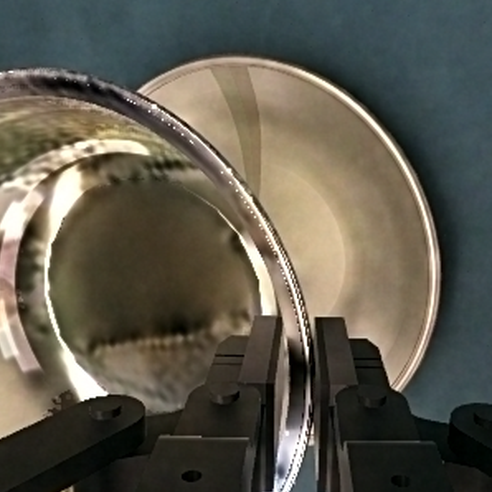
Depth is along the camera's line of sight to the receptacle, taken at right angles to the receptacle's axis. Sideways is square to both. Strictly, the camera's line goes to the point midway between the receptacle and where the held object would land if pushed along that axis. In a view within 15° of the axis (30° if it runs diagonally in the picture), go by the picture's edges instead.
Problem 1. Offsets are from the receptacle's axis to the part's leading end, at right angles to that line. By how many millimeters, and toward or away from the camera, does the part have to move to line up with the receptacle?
9.1 mm toward the camera.
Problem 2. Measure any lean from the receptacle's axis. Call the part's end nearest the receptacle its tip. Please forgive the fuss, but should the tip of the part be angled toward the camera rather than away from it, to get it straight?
Yes
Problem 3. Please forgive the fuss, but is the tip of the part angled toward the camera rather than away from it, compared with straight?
No
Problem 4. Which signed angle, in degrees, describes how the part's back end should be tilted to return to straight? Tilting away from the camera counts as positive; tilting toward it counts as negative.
+5°
